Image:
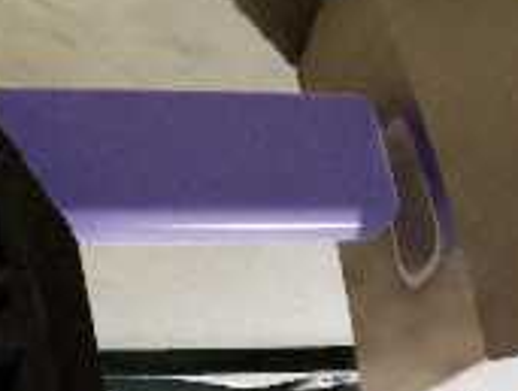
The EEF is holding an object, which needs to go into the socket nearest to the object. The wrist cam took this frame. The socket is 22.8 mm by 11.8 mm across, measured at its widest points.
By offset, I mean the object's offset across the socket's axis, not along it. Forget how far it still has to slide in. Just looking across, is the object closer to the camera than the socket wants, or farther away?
farther away

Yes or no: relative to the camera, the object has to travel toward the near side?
Yes

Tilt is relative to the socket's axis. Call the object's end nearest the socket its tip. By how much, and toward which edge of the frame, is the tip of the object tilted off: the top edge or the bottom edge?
2° toward the bottom edge

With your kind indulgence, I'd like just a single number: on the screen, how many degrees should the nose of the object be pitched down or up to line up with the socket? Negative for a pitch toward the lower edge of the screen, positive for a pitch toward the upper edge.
+2°

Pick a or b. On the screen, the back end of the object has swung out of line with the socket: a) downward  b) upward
b

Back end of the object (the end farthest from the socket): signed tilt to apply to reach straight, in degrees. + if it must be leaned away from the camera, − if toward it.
3°

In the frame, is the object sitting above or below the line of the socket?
Above

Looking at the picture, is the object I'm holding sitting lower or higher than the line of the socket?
higher

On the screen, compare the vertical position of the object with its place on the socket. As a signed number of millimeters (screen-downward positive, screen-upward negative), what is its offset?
-4.6 mm
